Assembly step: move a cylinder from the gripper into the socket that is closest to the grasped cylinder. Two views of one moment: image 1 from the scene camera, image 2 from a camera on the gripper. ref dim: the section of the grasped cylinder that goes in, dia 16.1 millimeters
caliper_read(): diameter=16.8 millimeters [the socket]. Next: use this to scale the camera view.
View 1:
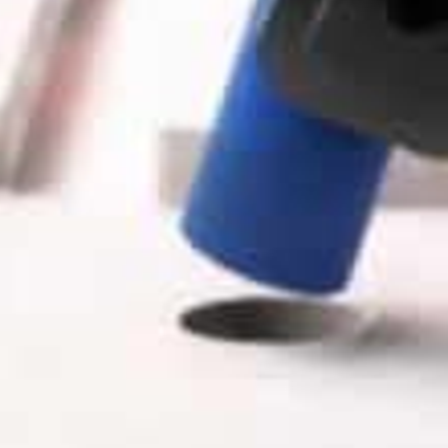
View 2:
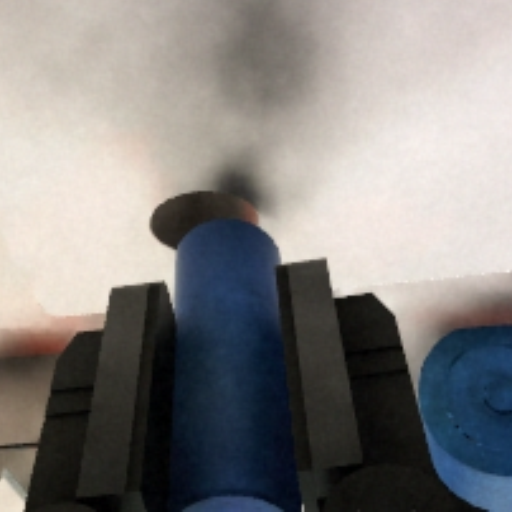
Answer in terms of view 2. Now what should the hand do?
Tilt the cylinder's rear end 19° away from the camera, pivoting on its leading end. Shift the cylinder 0.0035 m left and 0.0006 m towards the camera. Then guide it straight in.
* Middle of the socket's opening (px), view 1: (276, 319)
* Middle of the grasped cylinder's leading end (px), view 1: (261, 262)
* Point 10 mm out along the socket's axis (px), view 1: (275, 208)
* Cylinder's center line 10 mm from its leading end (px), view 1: (296, 158)
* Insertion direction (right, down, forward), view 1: [0.02, 0.96, 0.27]
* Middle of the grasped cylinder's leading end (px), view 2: (228, 259)
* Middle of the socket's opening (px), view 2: (204, 224)
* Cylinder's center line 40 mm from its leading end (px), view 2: (231, 471)
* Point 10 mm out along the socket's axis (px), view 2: (205, 280)
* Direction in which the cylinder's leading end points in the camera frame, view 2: [0.01, -0.54, 0.84]
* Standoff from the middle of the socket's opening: 0.0060 m
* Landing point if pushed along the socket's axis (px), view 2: (227, 225)
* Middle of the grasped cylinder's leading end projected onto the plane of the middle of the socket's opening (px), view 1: (261, 328)
